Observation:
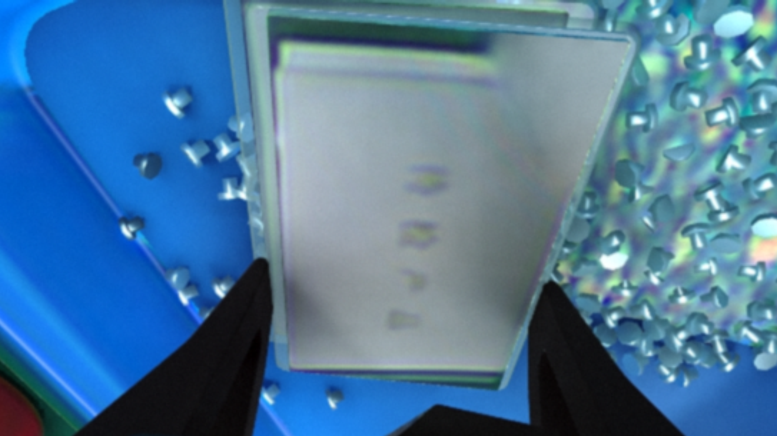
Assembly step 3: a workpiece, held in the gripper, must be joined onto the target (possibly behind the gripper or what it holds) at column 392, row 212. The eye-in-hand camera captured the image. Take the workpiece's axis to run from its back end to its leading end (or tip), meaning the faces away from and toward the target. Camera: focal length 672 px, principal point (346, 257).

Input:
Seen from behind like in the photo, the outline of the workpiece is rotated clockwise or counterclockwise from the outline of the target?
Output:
clockwise

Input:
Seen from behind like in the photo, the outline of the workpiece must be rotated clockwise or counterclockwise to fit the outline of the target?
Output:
counterclockwise

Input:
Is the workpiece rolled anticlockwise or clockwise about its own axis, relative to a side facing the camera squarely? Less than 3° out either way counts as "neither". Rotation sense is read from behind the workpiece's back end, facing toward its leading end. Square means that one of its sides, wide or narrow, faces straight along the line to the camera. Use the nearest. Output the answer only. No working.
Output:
clockwise

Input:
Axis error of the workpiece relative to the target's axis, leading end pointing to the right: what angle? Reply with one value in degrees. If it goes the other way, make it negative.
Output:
-1

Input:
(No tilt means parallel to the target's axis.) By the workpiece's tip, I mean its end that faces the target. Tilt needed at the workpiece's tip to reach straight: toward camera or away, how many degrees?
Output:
Away, 6°

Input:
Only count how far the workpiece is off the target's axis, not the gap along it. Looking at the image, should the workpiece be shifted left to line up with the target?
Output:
Yes
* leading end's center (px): (409, 241)
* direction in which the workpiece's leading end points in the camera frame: [0.09, -0.74, 0.67]
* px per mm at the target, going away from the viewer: 3.7

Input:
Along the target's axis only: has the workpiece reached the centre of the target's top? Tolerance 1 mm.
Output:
no
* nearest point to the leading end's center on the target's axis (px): (390, 238)
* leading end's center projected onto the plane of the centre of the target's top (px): (411, 215)
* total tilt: 6°
